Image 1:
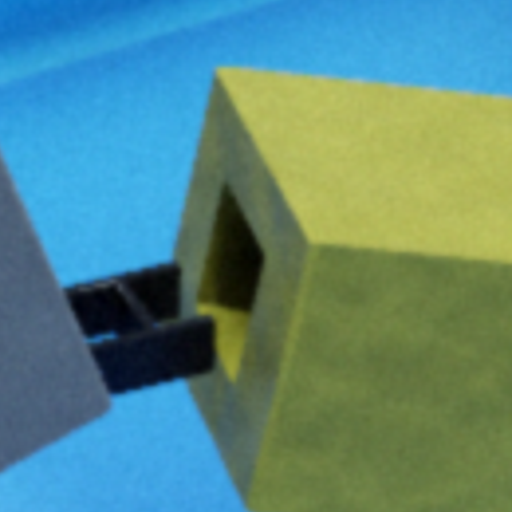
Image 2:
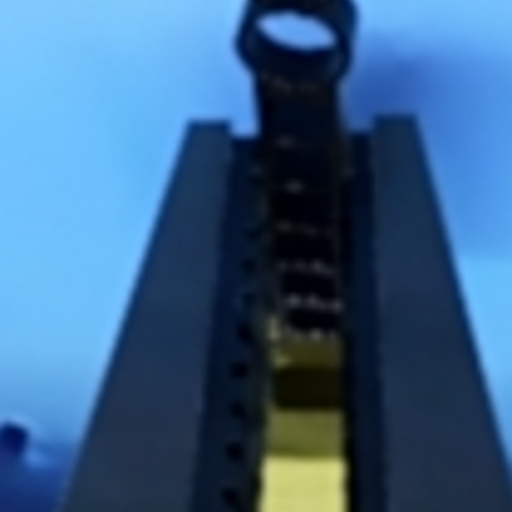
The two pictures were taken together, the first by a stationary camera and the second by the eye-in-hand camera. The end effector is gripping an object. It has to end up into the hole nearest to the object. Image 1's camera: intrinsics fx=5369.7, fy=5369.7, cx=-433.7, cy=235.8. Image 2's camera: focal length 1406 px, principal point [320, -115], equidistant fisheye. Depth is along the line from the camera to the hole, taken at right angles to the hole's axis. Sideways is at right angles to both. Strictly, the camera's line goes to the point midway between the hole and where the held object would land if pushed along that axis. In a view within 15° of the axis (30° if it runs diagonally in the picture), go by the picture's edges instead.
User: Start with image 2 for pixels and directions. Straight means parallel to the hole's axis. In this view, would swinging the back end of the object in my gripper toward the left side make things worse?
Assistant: Yes
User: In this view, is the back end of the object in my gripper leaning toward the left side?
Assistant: Yes
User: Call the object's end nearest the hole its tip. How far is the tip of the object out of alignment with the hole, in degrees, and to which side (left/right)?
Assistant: 16 degrees, right
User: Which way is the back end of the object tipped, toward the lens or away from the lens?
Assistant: Away from the lens
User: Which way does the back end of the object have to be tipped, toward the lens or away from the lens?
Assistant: Toward the lens
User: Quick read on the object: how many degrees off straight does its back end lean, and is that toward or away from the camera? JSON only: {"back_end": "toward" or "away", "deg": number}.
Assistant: {"back_end": "away", "deg": 9}
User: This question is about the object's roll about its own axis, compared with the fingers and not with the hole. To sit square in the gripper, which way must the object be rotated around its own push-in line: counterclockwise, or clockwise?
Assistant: It must be rotated counterclockwise, by 9 degrees.
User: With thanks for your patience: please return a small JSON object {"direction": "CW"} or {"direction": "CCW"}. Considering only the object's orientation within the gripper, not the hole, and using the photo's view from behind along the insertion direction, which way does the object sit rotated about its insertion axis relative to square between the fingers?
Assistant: {"direction": "CW"}
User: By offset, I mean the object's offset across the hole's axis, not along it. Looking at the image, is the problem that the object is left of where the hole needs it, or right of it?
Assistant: It's left of it.
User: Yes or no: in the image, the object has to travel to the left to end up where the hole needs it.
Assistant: No
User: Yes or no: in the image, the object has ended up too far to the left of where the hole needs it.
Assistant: Yes
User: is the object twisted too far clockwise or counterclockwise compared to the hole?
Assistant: clockwise
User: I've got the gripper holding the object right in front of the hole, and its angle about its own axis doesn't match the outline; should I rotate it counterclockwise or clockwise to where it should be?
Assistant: Rotate it 11° counterclockwise.
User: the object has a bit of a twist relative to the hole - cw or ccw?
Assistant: cw
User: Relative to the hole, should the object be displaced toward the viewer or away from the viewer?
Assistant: Toward the viewer
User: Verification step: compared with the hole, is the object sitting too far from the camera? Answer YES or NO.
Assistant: YES
